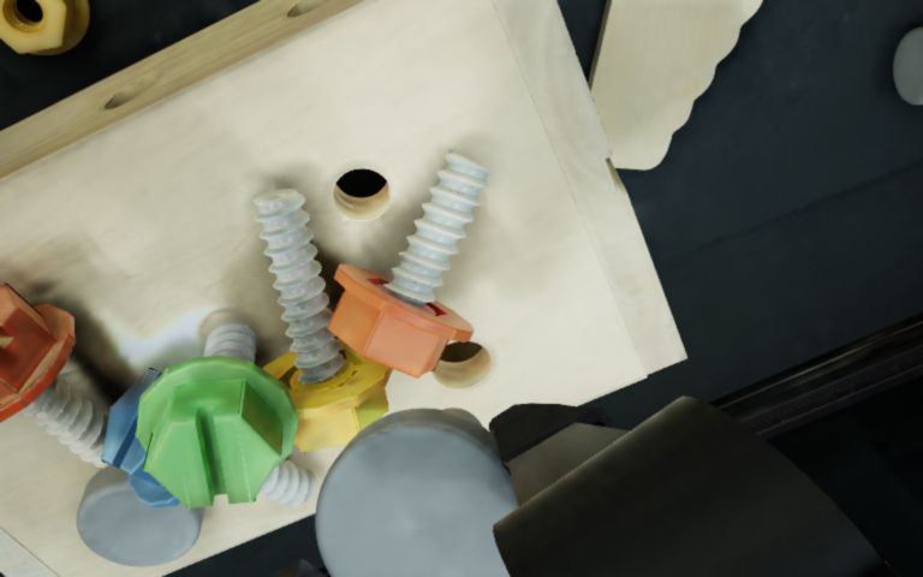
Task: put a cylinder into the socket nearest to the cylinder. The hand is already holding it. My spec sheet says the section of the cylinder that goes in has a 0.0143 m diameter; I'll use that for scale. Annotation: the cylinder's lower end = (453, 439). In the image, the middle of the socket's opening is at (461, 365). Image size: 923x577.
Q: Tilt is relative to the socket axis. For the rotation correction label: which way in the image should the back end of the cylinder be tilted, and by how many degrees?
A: Right, 7°
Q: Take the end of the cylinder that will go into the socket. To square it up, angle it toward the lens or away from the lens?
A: Toward the lens
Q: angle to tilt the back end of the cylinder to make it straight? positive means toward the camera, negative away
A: -31°
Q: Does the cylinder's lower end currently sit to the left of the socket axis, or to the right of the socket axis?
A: Left
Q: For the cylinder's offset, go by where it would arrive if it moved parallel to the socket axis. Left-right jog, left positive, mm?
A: -5 mm
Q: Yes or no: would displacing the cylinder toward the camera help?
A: No
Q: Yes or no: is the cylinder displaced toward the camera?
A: Yes
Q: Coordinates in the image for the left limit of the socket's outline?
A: (431, 371)
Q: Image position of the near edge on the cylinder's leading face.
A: (450, 407)
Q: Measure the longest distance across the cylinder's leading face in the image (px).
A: 66 px
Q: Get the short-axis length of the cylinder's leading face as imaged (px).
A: 64 px
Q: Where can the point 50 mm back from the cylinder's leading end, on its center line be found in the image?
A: (422, 517)
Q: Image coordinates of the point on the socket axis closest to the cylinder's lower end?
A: (484, 482)
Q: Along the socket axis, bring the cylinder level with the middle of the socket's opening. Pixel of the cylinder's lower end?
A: (434, 325)
